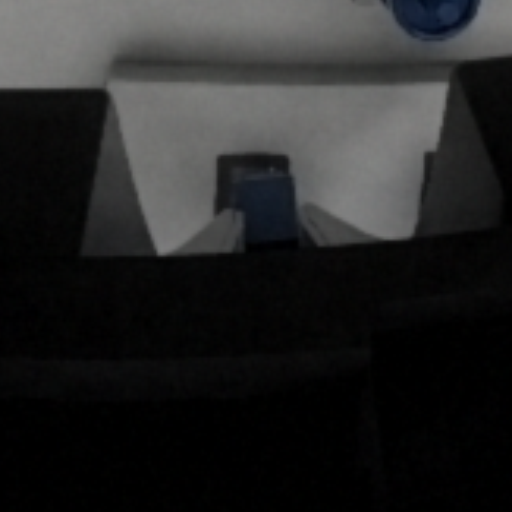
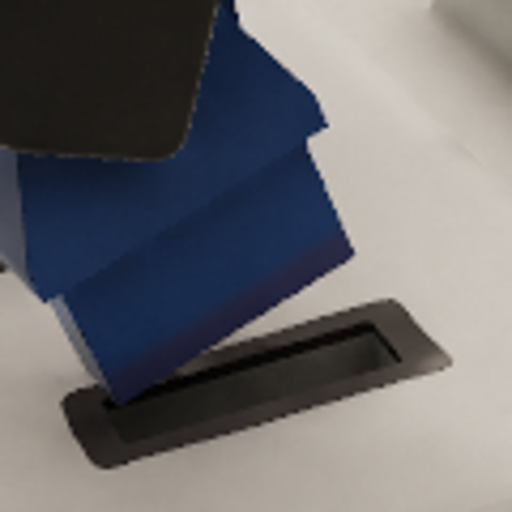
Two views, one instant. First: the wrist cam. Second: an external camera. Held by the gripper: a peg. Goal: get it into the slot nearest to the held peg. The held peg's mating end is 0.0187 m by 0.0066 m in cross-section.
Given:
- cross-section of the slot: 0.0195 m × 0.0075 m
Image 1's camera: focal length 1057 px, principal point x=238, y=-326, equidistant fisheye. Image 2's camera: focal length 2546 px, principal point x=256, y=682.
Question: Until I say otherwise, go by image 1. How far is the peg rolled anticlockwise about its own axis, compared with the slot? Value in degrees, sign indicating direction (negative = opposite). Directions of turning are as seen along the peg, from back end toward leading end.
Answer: 8
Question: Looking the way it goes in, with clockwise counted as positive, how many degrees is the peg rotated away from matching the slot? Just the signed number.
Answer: -8
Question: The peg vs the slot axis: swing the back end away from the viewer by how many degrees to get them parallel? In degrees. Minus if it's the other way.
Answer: 13
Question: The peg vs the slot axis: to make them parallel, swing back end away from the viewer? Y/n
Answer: yes
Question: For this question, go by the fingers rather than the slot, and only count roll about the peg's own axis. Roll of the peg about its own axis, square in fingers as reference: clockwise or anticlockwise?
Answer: anticlockwise
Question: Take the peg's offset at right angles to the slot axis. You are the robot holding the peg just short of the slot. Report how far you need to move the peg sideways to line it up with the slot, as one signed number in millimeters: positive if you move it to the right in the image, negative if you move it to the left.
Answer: -2.9 mm
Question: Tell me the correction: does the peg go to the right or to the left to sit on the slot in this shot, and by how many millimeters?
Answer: To the left, 2.9 millimeters
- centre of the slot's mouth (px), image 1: x=251, y=216
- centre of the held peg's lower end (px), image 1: x=269, y=224
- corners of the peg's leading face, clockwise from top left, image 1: x=243, y=174, x=282, y=169, x=294, y=272, x=256, y=277
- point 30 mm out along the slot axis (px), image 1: x=259, y=308
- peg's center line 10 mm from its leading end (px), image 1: x=270, y=240
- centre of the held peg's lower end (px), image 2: x=219, y=313
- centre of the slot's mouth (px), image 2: x=250, y=381
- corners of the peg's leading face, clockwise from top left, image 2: x=84, y=371, x=315, y=225, x=357, y=255, x=120, y=406
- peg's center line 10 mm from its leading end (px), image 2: x=158, y=189
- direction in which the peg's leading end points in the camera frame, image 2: [0.38, 0.71, 0.59]
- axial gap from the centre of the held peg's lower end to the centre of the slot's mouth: 4.0 mm
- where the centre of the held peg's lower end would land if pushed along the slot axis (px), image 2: x=231, y=367
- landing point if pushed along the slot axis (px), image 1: x=267, y=213
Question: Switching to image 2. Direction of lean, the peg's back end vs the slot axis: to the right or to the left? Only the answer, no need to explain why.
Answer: left
